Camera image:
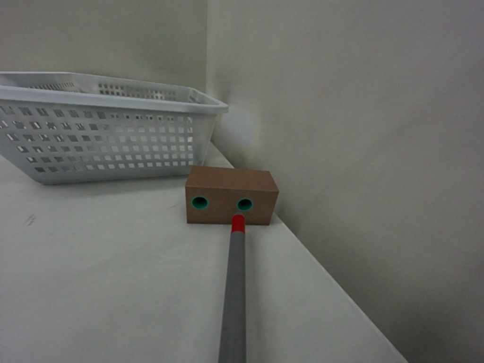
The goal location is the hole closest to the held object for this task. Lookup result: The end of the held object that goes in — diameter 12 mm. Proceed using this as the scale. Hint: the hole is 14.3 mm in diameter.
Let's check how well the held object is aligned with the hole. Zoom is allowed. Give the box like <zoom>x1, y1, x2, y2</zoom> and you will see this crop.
<zoom>180, 170, 280, 270</zoom>
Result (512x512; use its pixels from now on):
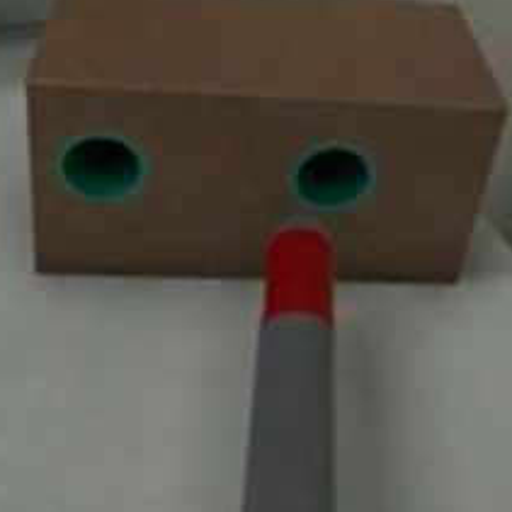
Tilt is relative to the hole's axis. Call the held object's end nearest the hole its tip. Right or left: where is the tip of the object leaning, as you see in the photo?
right
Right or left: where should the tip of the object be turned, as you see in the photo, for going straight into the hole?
left
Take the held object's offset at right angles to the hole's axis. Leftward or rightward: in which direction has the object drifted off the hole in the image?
Leftward
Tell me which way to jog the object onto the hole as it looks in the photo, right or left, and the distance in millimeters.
Right, 7.2 millimeters
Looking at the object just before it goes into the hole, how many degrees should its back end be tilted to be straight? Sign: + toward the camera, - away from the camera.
-5°
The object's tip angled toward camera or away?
away
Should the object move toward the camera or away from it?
away
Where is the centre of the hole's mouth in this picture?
[332, 177]
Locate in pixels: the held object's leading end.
[301, 229]
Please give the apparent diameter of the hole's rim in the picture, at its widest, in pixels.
73 px
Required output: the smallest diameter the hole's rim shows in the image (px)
56 px
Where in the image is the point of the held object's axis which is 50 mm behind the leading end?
[290, 477]
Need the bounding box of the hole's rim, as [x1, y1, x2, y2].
[296, 148, 369, 205]
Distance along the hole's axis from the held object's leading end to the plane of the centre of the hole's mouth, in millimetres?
14.3 mm
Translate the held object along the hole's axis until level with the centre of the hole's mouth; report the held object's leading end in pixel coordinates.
[295, 178]
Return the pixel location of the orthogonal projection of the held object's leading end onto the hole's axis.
[341, 228]
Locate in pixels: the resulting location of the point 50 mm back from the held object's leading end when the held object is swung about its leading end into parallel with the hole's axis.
[331, 492]
